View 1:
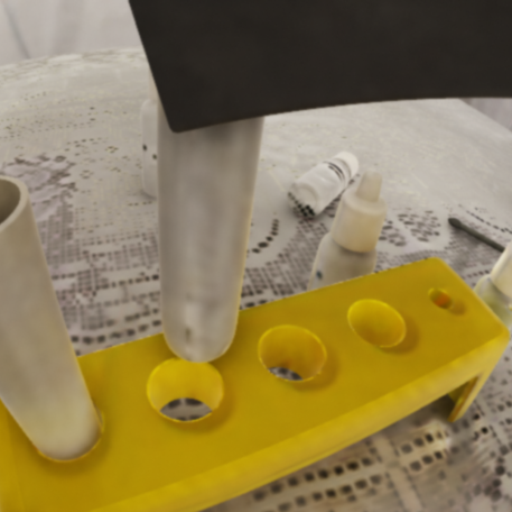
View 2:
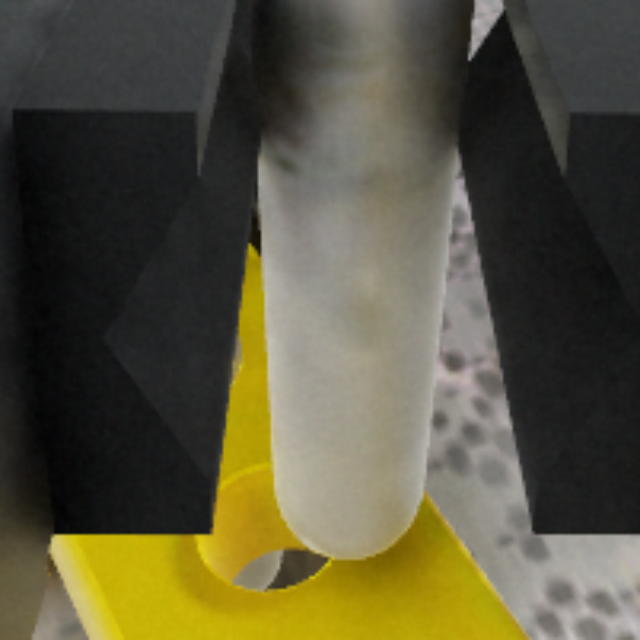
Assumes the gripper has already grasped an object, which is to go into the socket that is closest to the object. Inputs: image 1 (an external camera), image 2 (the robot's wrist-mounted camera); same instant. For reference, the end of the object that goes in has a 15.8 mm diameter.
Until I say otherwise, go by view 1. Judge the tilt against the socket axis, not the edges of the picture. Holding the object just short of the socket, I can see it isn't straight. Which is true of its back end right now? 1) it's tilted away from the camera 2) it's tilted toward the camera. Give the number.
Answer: 1
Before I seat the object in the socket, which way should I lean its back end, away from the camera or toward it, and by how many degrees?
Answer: Toward the camera, by 5 degrees.
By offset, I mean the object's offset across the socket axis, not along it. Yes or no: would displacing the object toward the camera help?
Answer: Yes
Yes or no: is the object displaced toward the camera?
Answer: No
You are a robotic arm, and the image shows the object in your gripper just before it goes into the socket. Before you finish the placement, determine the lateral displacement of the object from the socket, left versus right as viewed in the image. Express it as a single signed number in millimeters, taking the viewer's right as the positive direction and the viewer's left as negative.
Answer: +3 mm
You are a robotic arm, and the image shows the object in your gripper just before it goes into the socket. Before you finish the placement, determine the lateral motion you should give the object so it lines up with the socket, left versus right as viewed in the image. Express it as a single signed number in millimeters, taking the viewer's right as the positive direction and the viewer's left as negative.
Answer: -3 mm
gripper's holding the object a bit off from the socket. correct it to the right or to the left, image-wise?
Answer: to the left
